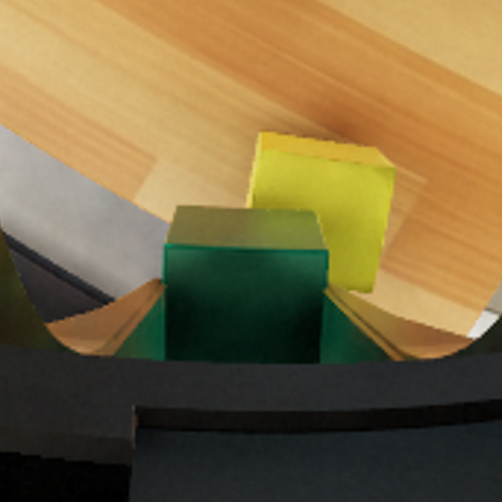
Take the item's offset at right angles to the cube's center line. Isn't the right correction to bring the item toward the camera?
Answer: Yes
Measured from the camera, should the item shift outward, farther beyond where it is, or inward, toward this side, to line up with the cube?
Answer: Inward
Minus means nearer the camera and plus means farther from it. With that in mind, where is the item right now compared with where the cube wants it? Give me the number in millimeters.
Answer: +7.7 mm
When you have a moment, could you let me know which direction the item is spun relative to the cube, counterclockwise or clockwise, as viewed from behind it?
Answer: Counterclockwise
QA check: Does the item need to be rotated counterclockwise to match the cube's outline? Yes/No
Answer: No
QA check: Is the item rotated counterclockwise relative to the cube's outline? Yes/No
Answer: Yes
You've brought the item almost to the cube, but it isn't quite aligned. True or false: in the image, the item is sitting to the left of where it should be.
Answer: True
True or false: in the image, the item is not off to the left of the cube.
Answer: False
